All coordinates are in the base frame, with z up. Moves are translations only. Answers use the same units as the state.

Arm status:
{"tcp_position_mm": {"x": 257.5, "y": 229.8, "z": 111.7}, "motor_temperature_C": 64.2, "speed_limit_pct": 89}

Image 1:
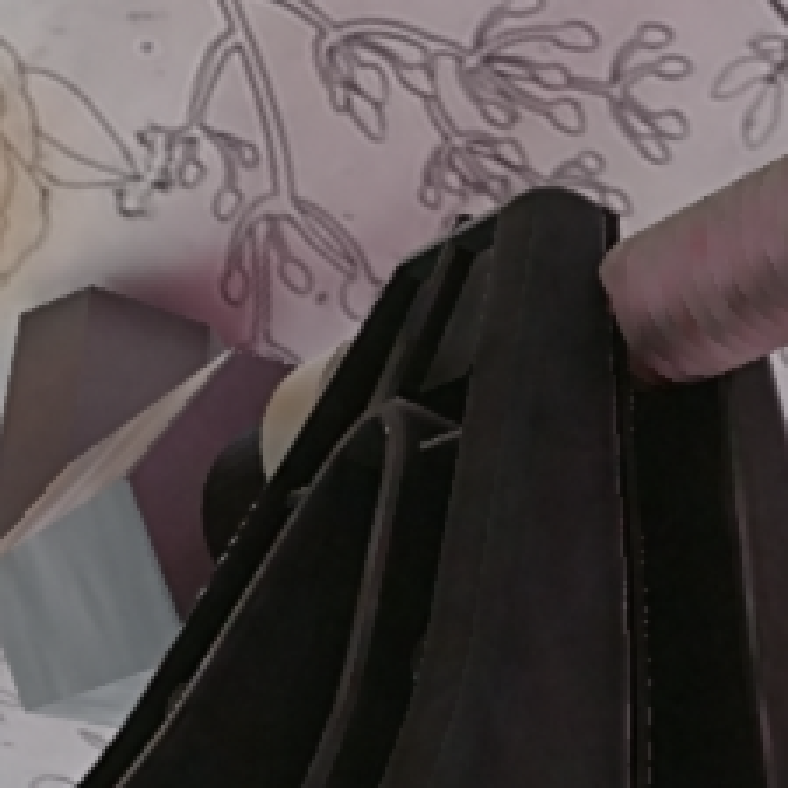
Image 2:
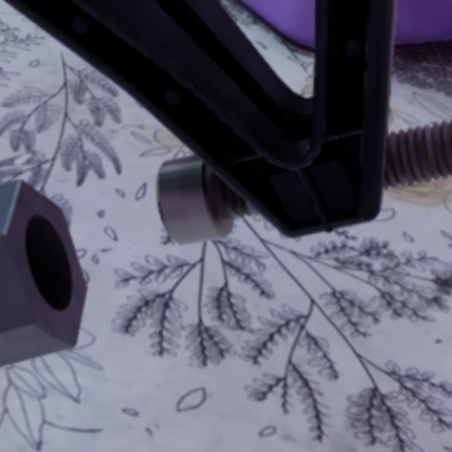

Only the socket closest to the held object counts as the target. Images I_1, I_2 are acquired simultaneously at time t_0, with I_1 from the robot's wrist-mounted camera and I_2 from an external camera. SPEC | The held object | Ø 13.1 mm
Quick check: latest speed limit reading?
89%
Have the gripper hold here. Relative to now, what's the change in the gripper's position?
{"x": 0.0, "y": 0.0, "z": 0.0}
